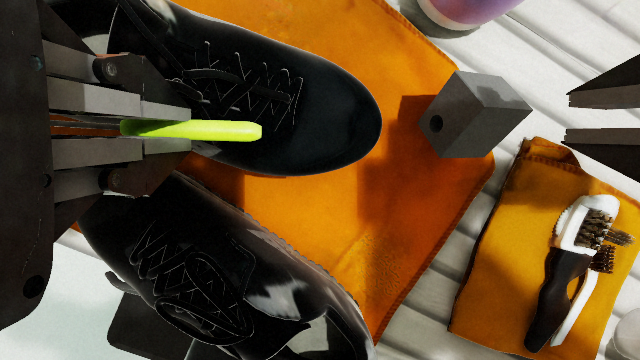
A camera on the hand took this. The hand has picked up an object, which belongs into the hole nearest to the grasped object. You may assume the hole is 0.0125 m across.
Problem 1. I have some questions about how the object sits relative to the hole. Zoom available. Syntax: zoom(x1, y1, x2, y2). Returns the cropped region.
zoom(180, 0, 540, 360)
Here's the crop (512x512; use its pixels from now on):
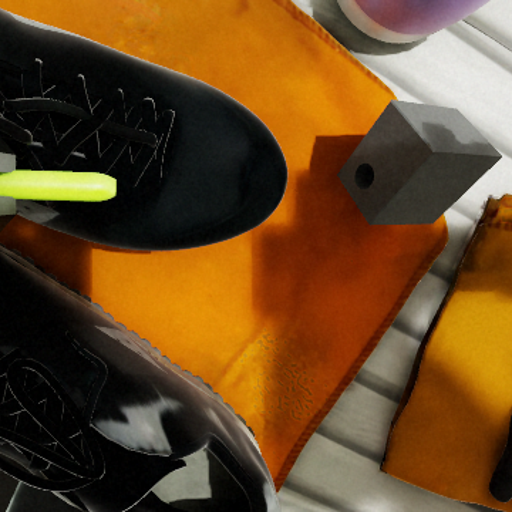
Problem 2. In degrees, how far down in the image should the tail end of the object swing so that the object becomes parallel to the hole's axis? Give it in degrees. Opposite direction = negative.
1
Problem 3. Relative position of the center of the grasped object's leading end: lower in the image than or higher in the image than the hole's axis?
Lower
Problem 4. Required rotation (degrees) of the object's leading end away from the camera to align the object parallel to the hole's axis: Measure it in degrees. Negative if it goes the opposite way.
15
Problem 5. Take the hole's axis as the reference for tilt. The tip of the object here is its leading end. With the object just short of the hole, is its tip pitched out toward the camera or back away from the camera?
Out toward the camera
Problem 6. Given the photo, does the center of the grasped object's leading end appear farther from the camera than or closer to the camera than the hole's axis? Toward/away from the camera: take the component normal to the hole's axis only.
Closer
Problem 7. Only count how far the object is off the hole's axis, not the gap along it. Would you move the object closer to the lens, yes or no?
No
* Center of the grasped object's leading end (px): (115, 187)
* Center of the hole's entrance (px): (364, 176)
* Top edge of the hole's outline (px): (365, 162)
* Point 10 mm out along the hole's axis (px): (348, 175)
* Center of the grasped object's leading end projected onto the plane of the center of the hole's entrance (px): (374, 192)
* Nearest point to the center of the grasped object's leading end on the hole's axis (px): (110, 166)
